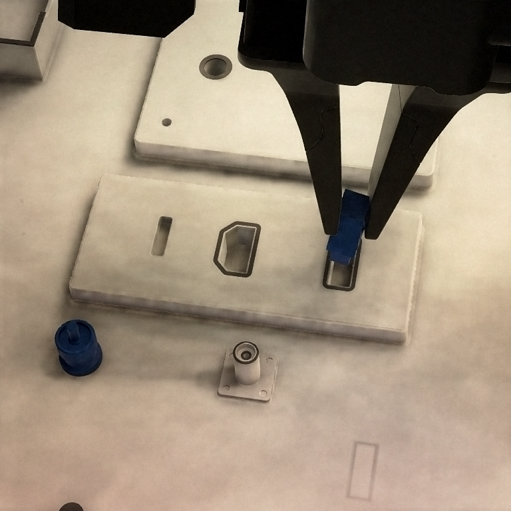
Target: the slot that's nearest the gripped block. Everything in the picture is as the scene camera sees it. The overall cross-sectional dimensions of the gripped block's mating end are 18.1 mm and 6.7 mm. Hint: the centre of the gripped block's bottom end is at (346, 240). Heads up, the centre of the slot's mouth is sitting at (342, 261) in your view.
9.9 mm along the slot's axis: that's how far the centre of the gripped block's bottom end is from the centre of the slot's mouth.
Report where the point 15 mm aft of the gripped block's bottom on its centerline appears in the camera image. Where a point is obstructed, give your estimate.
(351, 220)
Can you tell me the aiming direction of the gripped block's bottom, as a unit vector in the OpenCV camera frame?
[-0.04, 0.43, 0.90]
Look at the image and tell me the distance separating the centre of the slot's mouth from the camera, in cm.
46.1 cm
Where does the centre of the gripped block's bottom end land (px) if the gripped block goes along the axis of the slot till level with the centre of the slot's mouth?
(345, 256)
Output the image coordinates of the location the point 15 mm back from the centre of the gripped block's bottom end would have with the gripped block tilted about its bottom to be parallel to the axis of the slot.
(347, 215)
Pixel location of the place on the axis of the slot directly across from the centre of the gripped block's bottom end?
(342, 245)
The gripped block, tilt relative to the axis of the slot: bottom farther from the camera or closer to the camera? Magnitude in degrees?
7.3° farther
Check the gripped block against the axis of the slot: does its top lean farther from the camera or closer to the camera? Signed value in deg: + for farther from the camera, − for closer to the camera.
-7.3
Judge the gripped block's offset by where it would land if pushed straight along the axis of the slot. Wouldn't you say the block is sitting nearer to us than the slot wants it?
No
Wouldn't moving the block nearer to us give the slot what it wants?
Yes
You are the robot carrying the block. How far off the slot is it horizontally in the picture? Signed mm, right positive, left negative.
+1.1 mm
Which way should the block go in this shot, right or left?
It should go left.
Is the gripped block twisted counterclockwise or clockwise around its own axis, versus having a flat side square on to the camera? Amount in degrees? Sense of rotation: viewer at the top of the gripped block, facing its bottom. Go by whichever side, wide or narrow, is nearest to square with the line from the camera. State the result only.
5.6° clockwise
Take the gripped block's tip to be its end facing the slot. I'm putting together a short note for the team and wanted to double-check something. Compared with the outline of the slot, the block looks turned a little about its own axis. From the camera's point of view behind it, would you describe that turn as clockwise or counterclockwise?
Clockwise
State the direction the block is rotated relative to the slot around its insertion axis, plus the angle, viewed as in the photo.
clockwise, 8.8°
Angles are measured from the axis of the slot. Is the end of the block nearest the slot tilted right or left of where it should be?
left
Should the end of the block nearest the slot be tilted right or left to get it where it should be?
right
